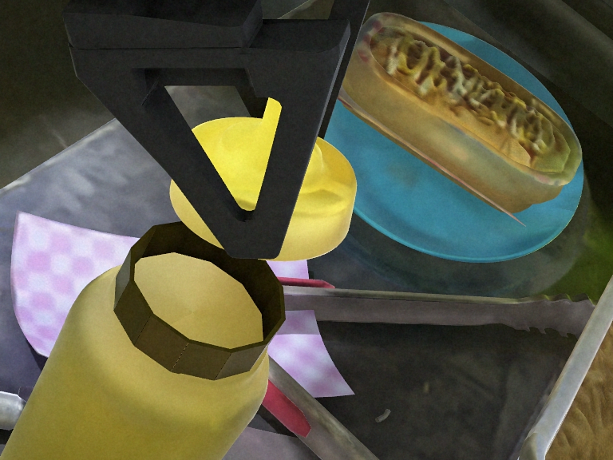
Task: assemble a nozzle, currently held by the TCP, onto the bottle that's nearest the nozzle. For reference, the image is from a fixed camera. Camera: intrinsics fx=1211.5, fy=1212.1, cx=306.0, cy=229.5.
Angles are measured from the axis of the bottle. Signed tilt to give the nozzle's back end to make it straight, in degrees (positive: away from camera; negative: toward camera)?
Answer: -4°

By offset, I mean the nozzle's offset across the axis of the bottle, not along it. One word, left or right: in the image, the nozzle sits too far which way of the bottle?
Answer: right

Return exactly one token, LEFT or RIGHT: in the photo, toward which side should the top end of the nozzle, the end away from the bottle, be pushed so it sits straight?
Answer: RIGHT

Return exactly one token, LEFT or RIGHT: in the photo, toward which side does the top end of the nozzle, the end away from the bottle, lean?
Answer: LEFT

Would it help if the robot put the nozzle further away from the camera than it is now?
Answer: No

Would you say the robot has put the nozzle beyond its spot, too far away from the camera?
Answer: Yes

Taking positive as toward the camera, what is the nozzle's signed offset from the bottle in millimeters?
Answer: -27 mm
